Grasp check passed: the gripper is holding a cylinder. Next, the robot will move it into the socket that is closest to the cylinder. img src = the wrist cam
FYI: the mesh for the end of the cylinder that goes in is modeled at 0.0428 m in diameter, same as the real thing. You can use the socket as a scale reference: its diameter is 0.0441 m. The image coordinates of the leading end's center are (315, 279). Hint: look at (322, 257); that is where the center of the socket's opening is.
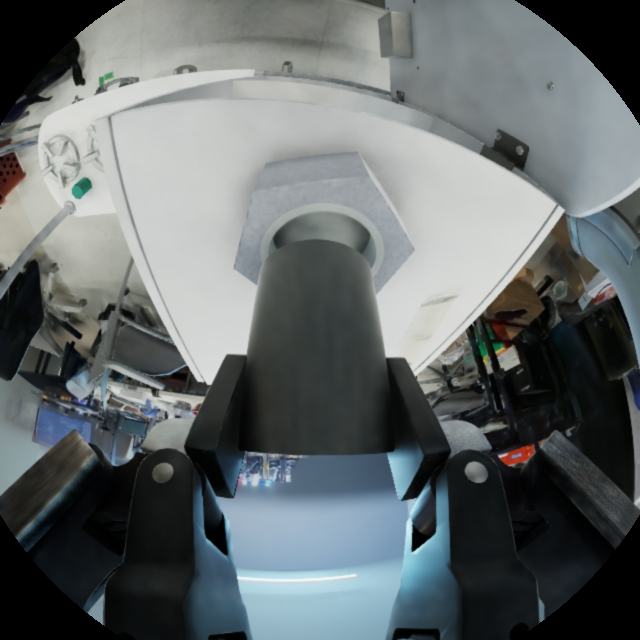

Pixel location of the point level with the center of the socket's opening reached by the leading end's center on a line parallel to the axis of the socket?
(315, 259)
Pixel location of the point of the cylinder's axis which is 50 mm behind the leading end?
(316, 414)
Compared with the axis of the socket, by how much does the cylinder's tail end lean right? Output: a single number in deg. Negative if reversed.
-1
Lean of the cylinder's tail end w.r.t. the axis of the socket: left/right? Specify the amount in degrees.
left, 1 degree
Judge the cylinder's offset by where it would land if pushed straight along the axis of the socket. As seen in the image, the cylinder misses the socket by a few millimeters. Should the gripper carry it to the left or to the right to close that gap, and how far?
To the right, 2.8 mm
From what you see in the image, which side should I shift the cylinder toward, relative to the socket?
The right
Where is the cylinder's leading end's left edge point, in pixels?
(260, 280)
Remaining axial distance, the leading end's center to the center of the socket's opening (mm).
11.3 mm
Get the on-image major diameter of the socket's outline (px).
108 px
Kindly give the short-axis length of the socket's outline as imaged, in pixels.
82 px
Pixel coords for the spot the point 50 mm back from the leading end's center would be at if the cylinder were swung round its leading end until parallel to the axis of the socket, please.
(317, 411)
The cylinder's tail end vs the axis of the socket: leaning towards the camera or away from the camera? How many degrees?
away, 5 degrees
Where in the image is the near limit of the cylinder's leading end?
(313, 237)
